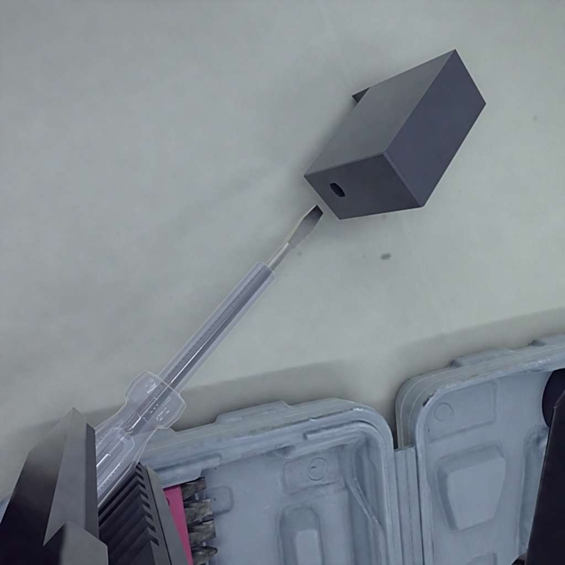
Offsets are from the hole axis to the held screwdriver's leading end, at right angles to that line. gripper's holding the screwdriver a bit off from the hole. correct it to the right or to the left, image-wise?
to the right
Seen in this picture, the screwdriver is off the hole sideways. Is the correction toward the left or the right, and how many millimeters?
Toward the right, 1.0 mm
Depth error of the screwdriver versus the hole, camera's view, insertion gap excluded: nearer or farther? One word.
farther
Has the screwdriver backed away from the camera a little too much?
Yes
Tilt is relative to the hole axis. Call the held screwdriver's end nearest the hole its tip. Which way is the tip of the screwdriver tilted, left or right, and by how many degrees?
Right, 5 degrees
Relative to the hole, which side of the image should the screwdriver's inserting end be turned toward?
Left
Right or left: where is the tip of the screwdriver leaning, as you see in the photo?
right
